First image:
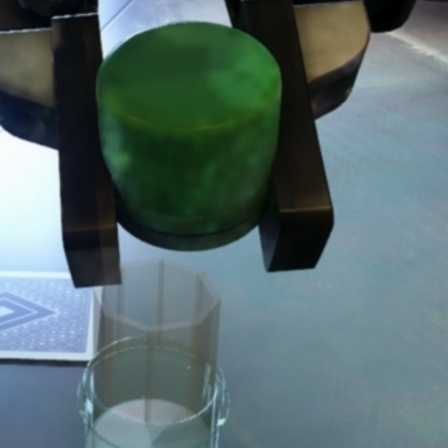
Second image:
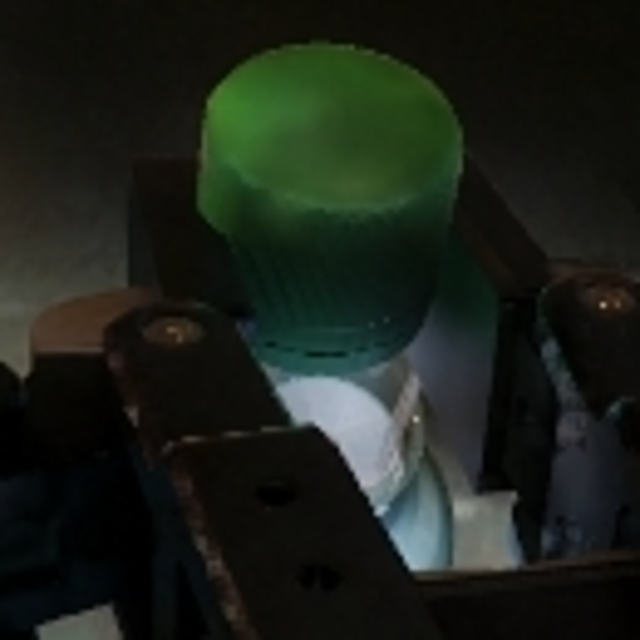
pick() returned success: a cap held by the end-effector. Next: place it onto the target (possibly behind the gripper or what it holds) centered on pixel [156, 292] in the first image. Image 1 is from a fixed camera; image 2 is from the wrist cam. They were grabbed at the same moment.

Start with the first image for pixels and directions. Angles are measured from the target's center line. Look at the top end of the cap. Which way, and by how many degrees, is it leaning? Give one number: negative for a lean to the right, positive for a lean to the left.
+2°
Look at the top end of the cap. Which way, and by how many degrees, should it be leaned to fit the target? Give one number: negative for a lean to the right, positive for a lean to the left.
-2°
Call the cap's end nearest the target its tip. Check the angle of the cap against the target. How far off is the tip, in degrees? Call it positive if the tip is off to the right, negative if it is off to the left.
+2°
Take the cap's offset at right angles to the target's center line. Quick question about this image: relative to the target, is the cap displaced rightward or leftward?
It's displaced rightward.
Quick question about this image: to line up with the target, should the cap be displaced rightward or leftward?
It should be displaced leftward.
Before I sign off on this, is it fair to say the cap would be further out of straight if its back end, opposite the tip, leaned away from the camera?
No
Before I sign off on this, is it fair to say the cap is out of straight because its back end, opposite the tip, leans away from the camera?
No
